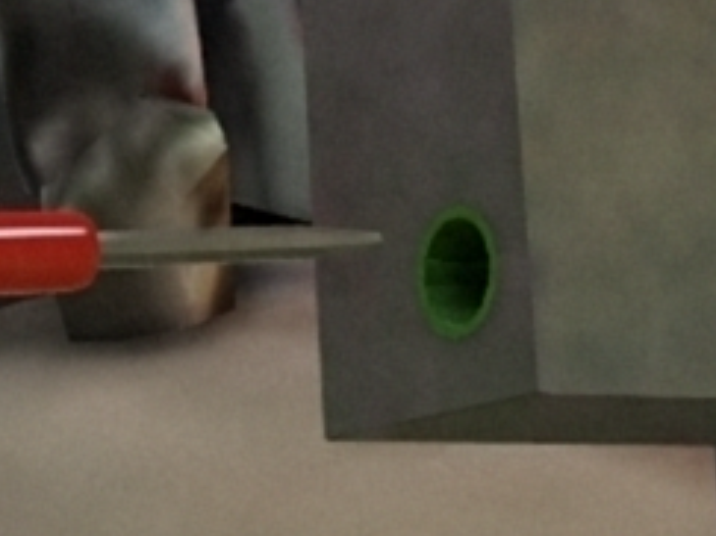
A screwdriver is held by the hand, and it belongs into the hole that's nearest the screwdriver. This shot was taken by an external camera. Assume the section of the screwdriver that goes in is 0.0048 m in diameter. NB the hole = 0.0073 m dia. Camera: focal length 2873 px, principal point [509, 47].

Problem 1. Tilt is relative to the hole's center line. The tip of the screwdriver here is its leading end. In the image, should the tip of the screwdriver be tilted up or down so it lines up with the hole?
down
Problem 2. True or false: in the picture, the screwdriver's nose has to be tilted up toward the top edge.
False
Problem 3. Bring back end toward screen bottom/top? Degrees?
Toward screen top, 5°
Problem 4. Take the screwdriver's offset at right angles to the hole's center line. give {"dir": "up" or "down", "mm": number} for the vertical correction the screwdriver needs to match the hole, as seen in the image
{"dir": "down", "mm": 1.7}
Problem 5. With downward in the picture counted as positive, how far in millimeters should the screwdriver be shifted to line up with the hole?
+1.7 mm
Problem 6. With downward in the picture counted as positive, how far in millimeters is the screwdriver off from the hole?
-1.7 mm
